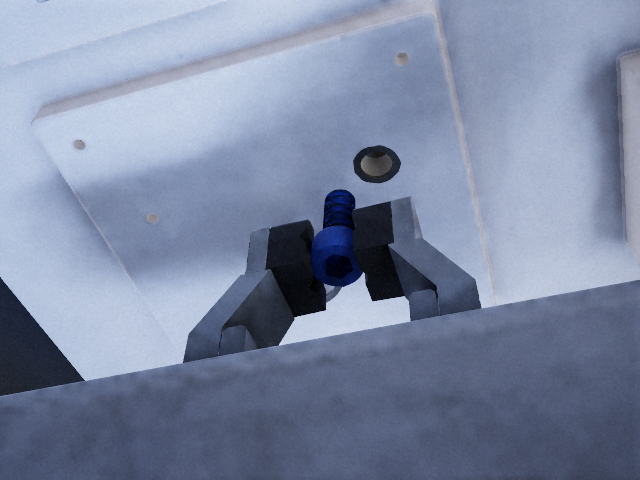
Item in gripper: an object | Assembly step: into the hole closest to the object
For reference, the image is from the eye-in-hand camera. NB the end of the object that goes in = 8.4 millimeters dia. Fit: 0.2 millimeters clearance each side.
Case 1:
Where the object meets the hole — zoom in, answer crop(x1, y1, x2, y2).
crop(240, 100, 420, 280)
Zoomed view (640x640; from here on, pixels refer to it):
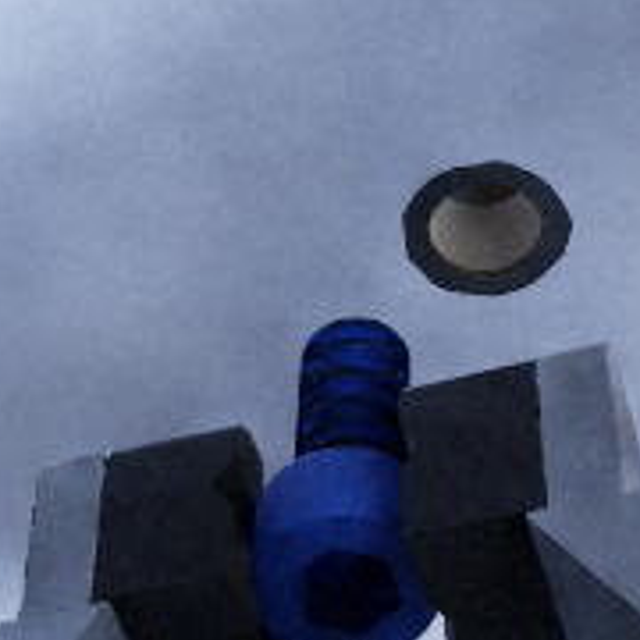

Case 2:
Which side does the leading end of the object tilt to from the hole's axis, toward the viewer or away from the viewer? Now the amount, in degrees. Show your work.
If it were straight, the object would be seen about 37° from end-on
It's seen about 34° from end-on
Its rear end leans 37 - 34 = 3° toward the viewer, so its leading end points away from the viewer
Answer: Away, 3 deg

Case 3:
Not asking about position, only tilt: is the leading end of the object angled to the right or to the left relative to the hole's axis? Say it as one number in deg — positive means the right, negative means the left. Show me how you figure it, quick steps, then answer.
Leading end at (355, 359)
20 mm back along its center line: (342, 520)
If it were straight, that would be at (354, 535)
The difference has a component of 10.7 px to the left
At about 14.44 px/mm, that's 10.7 / 14.44 = 0.7 mm
Its rear end leans asin(0.7 / 20) = 2° that way, so its leading end points to the right
Answer: +2

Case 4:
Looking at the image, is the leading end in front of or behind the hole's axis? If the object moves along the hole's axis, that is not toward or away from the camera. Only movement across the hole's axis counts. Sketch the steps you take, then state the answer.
Leading end at (355, 359), hole at (485, 231)
Gap along the axis ≈ 11.6 mm
Pushed straight in, it lands at (356, 270)
Its miss has a component of 35.1 px away from the viewer
Scale that way ≈ 10.5 px/mm
Offset = 35.1 / 10.5 = 3.3 mm
Answer: Behind

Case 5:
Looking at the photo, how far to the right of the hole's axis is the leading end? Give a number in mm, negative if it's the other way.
-10.2
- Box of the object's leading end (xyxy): [301, 313, 410, 404]
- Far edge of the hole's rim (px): (485, 277)
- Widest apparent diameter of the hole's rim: 113 px
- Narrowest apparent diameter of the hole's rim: 93 px
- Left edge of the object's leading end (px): (300, 359)
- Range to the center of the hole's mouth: 19.8 cm
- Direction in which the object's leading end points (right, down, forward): [0.07, -0.60, 0.80]
